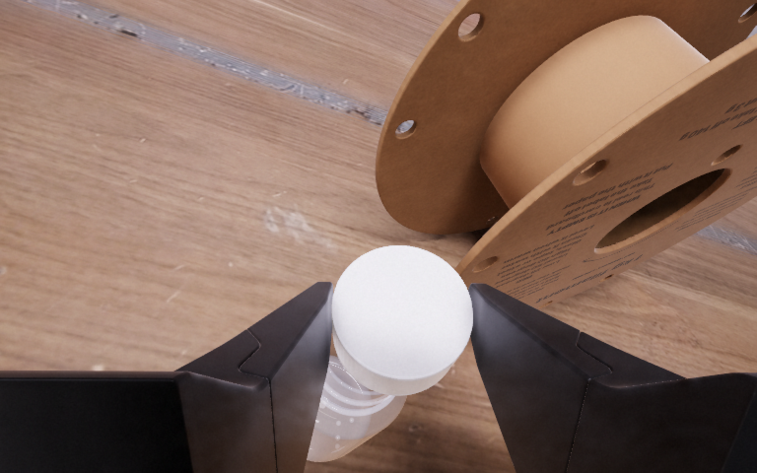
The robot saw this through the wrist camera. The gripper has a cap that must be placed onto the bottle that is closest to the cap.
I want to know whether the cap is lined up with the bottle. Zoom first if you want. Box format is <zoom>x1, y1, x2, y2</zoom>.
<zoom>260, 250, 480, 470</zoom>
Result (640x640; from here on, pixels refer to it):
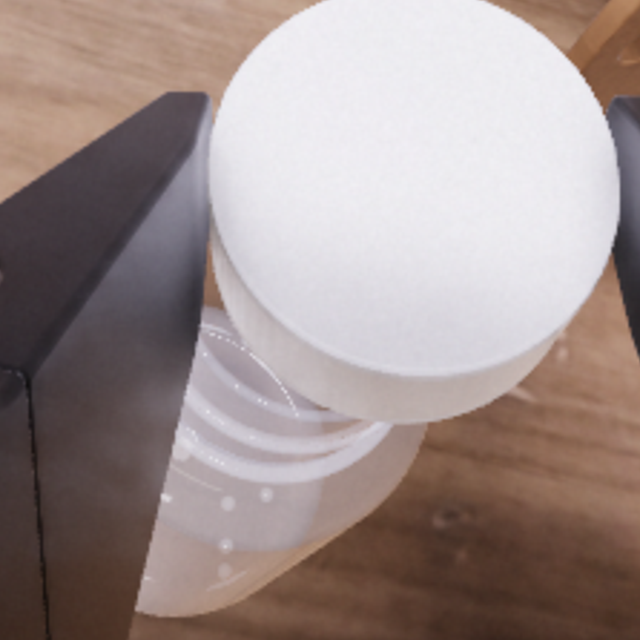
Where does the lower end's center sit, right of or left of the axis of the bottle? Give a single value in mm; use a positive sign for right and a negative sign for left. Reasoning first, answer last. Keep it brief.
Lower end at (395, 230), bottle at (317, 268)
Gap along the axis ≈ 8.5 mm
Pushed straight on, it lands at (369, 262)
Its miss has a component of 52.2 px right
Scale that way ≈ 9.24 px/mm
Offset = 52.2 / 9.24 = 5.6 mm
So: +5.6
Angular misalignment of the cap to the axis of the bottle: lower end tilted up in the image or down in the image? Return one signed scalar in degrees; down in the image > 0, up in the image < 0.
-5
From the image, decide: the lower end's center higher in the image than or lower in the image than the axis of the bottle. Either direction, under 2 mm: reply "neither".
neither
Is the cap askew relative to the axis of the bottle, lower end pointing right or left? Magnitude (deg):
14 deg right
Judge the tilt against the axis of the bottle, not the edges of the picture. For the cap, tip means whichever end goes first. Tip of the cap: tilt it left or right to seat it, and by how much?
Left by 14°
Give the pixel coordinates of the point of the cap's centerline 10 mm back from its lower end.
(406, 194)
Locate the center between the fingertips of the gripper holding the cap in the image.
(386, 149)
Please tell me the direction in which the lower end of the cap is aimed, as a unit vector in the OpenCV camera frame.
[-0.06, 0.52, 0.85]
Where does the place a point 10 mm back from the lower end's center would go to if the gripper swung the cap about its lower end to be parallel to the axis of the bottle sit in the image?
(430, 188)
